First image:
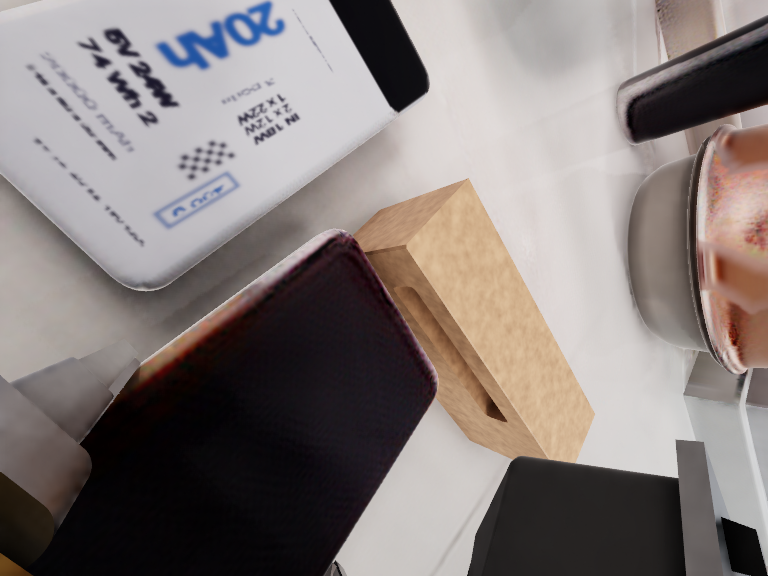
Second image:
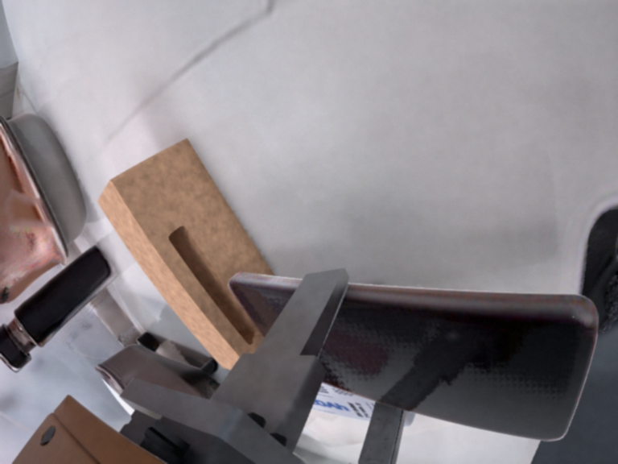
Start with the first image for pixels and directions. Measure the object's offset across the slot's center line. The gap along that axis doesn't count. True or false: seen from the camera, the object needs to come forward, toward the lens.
False

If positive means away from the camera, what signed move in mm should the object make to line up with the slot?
+15 mm

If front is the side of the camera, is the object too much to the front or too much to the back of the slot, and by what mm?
Too much to the front, 15 mm.

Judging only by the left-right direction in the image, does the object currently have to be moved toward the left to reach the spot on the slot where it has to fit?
No

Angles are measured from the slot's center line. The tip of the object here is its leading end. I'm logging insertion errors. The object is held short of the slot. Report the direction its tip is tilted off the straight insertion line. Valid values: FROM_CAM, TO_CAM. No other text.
FROM_CAM

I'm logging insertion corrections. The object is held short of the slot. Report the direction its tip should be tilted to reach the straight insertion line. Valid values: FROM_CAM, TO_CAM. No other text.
TO_CAM

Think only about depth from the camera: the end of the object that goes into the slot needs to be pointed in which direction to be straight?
Toward the camera
